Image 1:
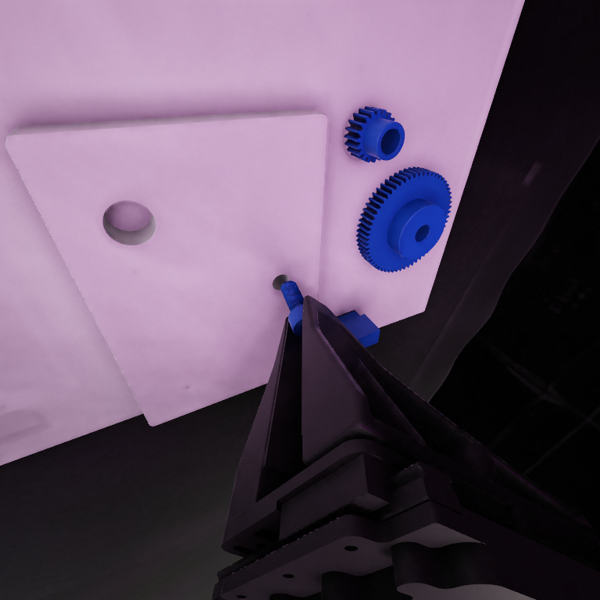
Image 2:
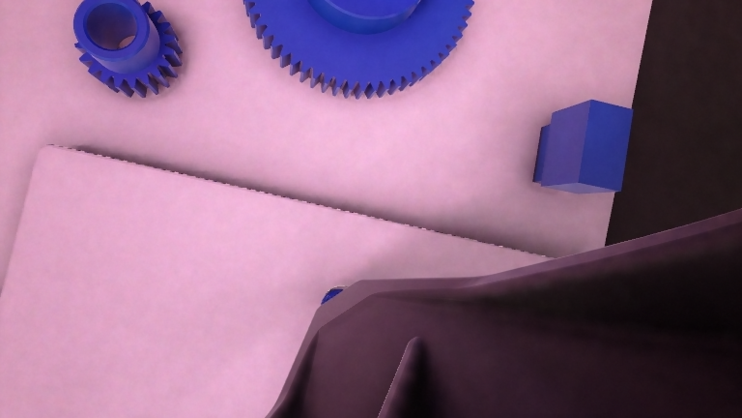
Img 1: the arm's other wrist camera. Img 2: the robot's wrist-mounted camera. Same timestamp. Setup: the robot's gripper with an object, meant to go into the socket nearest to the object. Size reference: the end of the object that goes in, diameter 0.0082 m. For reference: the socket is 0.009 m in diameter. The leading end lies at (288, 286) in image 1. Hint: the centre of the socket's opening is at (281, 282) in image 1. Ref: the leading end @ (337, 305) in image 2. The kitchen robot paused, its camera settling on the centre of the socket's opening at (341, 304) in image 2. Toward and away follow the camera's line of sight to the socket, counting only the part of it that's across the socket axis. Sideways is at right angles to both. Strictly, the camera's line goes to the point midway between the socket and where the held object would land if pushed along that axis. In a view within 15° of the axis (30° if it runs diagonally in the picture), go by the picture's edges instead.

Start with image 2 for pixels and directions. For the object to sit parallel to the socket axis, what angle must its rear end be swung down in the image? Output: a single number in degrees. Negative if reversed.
-8
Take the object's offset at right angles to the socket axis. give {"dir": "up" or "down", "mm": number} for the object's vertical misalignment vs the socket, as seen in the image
{"dir": "up", "mm": 1}
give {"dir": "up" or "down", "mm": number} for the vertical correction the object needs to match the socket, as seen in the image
{"dir": "down", "mm": 1}
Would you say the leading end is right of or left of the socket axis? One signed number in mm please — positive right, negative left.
-2
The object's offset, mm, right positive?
-2 mm
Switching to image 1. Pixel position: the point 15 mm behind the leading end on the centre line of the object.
(297, 306)
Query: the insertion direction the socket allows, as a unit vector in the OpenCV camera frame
[-0.44, -0.56, 0.71]
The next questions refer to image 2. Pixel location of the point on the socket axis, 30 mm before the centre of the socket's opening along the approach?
(361, 333)
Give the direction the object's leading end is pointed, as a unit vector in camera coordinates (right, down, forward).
[-0.24, -0.14, 0.96]
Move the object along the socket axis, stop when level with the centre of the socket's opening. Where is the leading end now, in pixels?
(334, 299)
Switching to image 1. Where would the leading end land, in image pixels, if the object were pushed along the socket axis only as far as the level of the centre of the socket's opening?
(282, 279)
